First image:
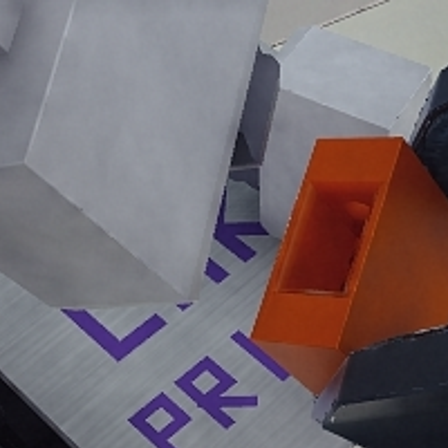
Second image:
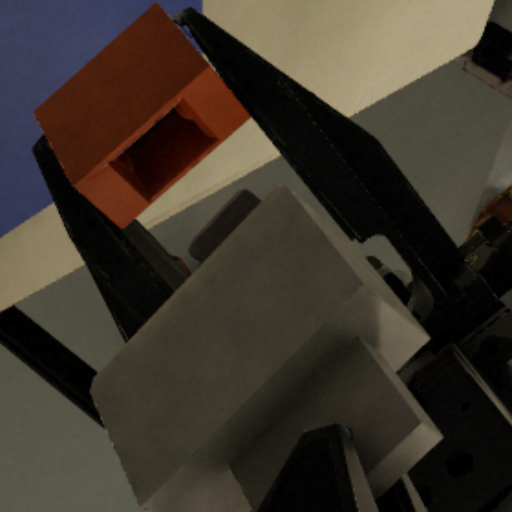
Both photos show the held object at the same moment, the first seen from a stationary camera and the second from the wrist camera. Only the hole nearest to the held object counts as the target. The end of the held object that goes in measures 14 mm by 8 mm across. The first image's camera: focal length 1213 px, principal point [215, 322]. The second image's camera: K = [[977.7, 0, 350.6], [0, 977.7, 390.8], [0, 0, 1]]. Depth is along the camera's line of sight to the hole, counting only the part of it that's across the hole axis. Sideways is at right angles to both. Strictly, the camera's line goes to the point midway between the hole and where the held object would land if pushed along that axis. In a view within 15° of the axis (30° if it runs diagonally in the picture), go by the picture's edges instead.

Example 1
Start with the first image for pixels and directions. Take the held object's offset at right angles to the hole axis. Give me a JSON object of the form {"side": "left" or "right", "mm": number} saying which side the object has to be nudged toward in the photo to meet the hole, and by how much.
{"side": "left", "mm": 2.5}
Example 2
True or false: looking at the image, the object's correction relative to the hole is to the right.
False
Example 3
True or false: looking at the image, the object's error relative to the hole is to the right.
True
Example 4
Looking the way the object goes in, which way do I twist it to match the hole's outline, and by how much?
Clockwise, 7°
